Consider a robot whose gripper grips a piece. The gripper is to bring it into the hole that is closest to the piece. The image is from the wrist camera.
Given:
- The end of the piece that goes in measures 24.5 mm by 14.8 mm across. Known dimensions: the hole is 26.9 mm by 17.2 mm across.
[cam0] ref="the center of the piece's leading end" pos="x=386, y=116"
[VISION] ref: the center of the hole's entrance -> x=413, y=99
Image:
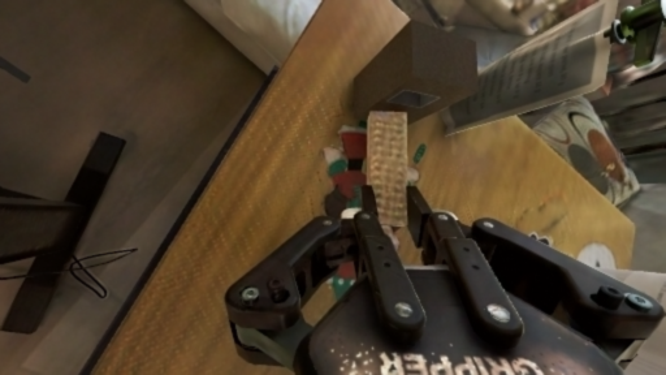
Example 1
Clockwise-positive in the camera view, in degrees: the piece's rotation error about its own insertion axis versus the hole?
-23°

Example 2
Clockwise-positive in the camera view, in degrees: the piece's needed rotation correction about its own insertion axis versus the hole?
23°

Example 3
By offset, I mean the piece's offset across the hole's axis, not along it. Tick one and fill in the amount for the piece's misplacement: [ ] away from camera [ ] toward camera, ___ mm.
Away from camera, 7 mm

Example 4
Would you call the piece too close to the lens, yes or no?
No

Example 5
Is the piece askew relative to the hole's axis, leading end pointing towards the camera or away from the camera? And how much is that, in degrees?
Away, 5°

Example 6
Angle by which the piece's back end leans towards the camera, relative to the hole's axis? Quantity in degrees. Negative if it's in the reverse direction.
5
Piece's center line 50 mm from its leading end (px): x=386, y=187
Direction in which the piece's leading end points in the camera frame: [0.03, -0.98, 0.17]
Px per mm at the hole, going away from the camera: 0.6
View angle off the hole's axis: 67°
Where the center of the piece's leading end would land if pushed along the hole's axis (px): x=385, y=106
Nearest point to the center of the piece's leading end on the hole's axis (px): x=413, y=109
